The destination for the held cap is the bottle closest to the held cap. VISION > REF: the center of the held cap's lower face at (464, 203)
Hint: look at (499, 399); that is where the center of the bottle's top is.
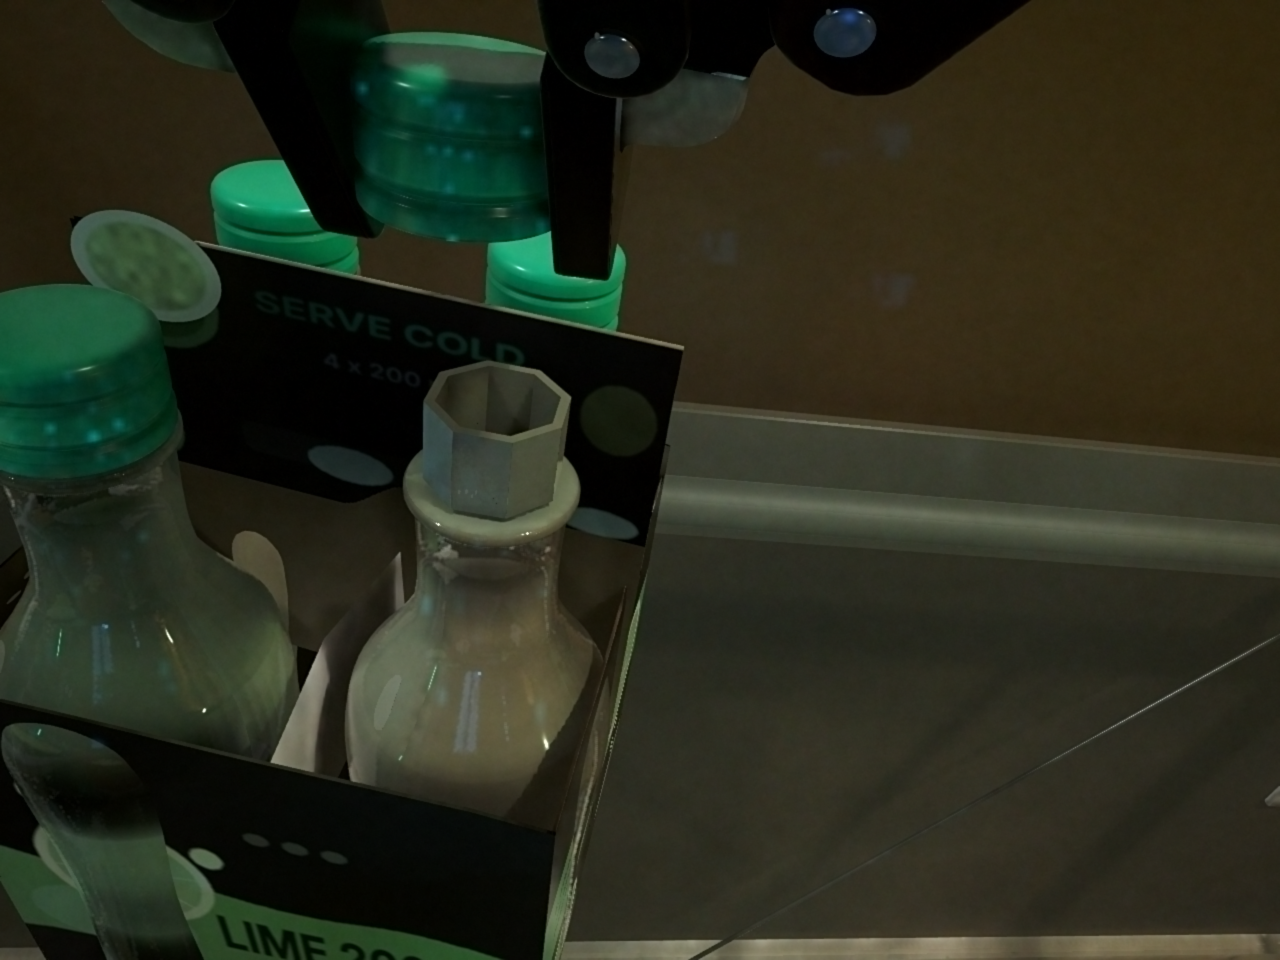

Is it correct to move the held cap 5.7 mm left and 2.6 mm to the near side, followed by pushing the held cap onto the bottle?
No. That move goes the wrong way. Move the held cap 5.7 mm right and 2.6 mm to the near side. Then push it straight on.
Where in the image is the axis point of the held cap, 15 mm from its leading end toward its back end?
(468, 75)
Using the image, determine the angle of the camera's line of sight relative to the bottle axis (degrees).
56.8°
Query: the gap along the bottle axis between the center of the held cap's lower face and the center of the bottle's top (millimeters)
26.8 mm
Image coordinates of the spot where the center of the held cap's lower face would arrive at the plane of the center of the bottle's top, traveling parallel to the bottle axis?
(458, 386)
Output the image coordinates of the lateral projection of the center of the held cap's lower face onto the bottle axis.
(511, 216)
